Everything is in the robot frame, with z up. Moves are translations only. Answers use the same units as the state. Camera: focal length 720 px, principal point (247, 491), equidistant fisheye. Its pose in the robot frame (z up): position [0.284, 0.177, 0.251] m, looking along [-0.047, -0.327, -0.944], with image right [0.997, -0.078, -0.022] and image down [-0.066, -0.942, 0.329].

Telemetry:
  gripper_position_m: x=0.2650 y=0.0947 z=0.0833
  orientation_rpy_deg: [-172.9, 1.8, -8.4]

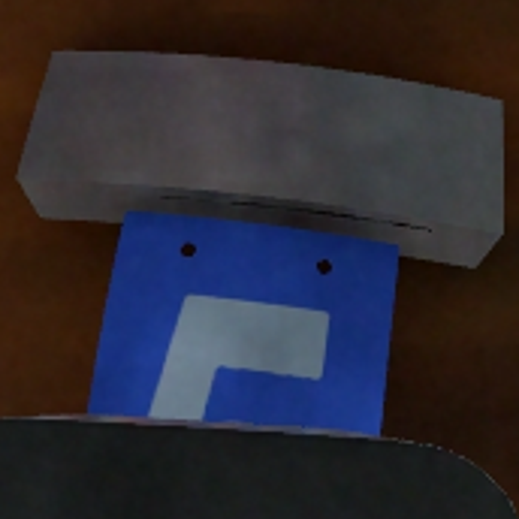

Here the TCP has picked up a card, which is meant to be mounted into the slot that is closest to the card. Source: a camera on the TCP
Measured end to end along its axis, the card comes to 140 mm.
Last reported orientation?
[-172.9, 1.8, -8.4]
